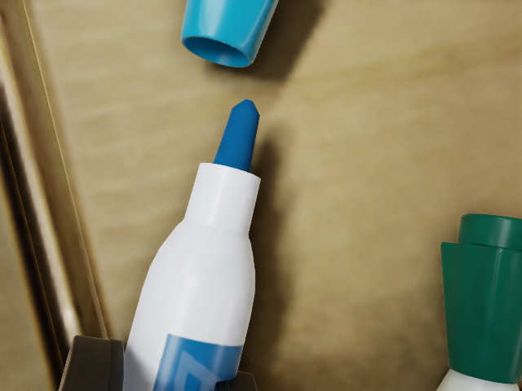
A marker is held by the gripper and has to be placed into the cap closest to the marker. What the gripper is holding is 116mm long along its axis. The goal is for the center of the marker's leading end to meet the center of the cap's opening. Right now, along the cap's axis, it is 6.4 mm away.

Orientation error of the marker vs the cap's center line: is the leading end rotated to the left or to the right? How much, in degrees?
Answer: Left, 1°

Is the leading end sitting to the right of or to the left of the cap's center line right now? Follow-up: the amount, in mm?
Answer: Right, 7.2 mm

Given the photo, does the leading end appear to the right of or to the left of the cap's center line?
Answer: Right

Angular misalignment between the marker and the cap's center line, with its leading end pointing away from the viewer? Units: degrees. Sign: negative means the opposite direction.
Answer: 1
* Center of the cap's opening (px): (216, 52)
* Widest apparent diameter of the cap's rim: 68 px
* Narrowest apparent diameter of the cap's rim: 21 px
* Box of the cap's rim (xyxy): [184, 37, 249, 66]
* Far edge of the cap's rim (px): (215, 62)
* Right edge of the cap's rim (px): (249, 62)
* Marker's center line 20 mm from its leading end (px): (217, 220)
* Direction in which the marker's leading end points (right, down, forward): [0.24, -0.96, 0.11]
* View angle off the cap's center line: 72°
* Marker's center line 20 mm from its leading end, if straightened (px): (214, 219)
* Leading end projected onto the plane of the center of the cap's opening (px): (259, 64)
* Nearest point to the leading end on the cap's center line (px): (205, 89)
